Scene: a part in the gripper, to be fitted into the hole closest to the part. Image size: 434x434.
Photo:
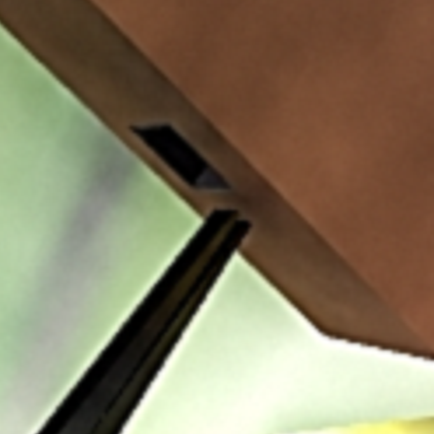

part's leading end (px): [233, 216]
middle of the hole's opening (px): [181, 158]
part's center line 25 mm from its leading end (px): [107, 394]
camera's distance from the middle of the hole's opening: 14.1 cm
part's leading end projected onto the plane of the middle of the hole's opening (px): [242, 204]
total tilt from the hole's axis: 1°
